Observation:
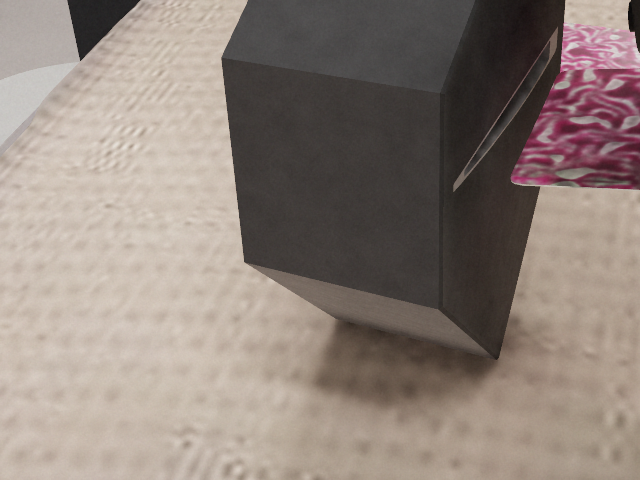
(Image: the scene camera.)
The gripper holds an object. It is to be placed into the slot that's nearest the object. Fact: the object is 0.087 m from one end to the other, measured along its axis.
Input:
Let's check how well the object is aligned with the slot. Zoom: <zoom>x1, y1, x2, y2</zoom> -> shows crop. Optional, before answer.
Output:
<zoom>370, 10, 640, 280</zoom>
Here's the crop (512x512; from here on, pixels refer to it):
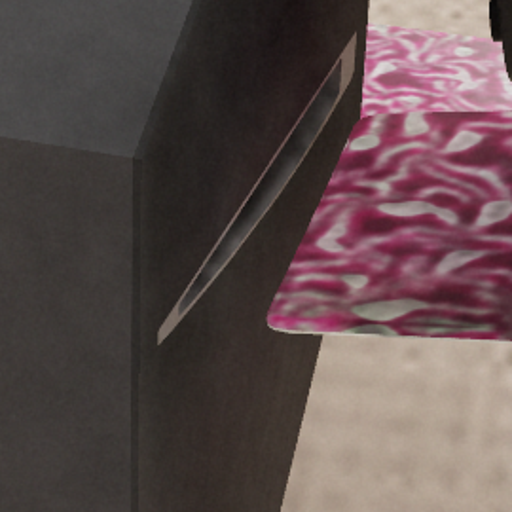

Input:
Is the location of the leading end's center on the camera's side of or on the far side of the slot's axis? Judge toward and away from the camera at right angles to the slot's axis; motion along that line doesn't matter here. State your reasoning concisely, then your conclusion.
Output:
Leading end at (313, 214), slot at (266, 192)
Gap along the axis ≈ 6.0 mm
Pushed straight in, it lands at (266, 206)
Its miss has a component of 2.9 px away from the camera
Scale that way ≈ 2.05 px/mm
Offset = 2.9 / 2.05 = 1.4 mm
Answer: Far side

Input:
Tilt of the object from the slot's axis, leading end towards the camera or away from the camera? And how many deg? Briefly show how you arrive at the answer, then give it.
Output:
If it were straight, the object would be seen about 77° from end-on
It's seen about 78° from end-on
Its back end leans 78 - 77 = 1° away from the camera, so its leading end points towards the camera
Answer: 1 deg towards

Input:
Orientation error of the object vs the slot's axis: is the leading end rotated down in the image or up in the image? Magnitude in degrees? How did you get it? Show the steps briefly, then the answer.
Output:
Leading end at (313, 214)
20 mm back along its center line: (479, 219)
If it were straight, that would be at (475, 242)
The difference has a component of 23.2 px up in the image
At about 8.42 px/mm, that's 23.2 / 8.42 = 2.8 mm
Its back end leans asin(2.8 / 20) = 8° that way, so its leading end points down in the image
Answer: 8 deg down
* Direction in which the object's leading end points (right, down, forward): [-0.92, -0.07, 0.38]
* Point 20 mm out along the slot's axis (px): (427, 218)
